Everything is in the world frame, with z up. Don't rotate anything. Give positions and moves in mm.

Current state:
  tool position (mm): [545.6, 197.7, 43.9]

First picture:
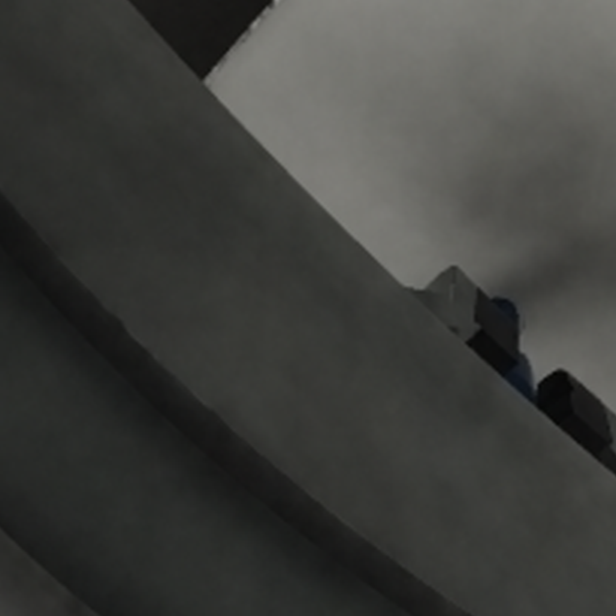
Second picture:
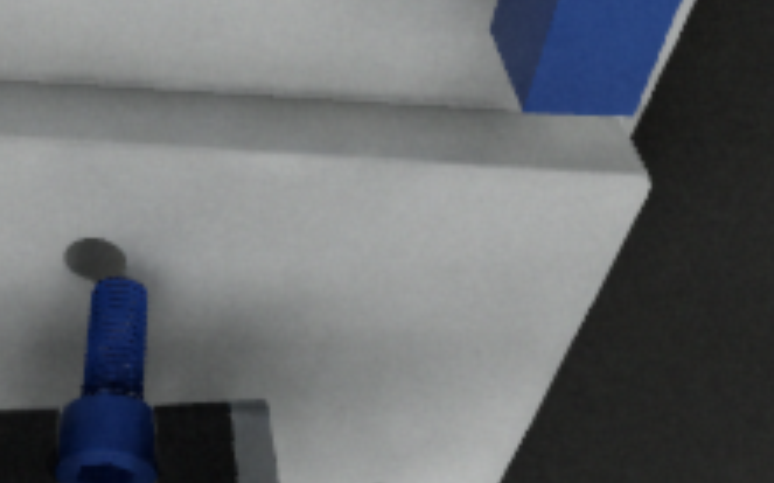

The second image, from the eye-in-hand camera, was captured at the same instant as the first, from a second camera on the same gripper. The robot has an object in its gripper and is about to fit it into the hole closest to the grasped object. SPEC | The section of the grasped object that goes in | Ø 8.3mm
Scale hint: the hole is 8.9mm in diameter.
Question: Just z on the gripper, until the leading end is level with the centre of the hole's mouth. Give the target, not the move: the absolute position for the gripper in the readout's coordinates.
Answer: [545.6, 197.7, 40.4]
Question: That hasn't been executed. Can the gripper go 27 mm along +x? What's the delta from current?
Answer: [27.0, 0.0, 0.0]
